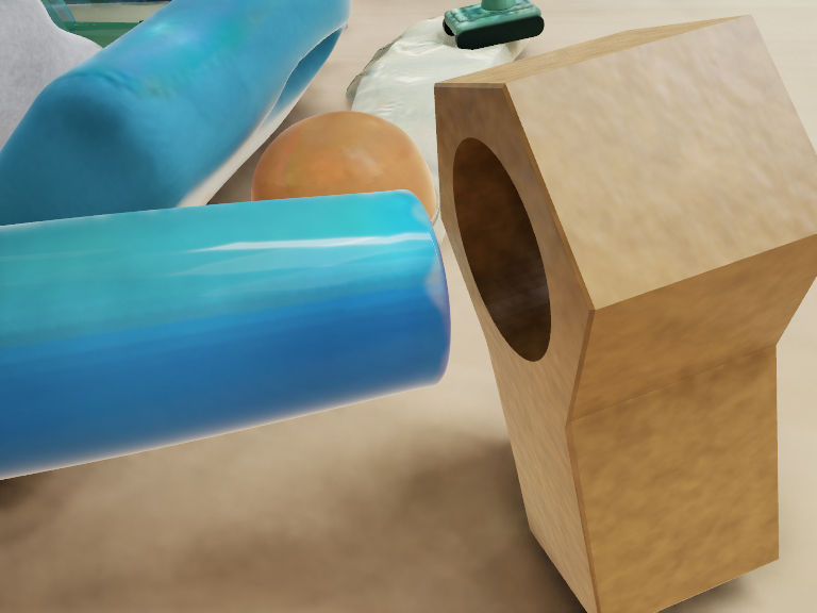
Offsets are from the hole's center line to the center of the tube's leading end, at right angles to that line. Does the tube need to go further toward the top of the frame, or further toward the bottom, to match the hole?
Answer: Further toward the top
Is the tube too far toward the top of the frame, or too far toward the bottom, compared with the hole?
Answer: Too far toward the bottom
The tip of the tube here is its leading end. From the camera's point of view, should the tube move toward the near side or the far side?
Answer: Toward the near side.
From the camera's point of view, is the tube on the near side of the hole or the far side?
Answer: The far side.
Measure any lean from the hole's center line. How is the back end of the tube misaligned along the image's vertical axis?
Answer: Tilted up
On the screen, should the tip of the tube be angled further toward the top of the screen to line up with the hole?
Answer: Yes
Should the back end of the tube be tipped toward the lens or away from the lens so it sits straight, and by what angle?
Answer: Away from the lens, 5°
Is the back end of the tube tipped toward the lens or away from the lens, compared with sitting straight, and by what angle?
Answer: Toward the lens, 5°
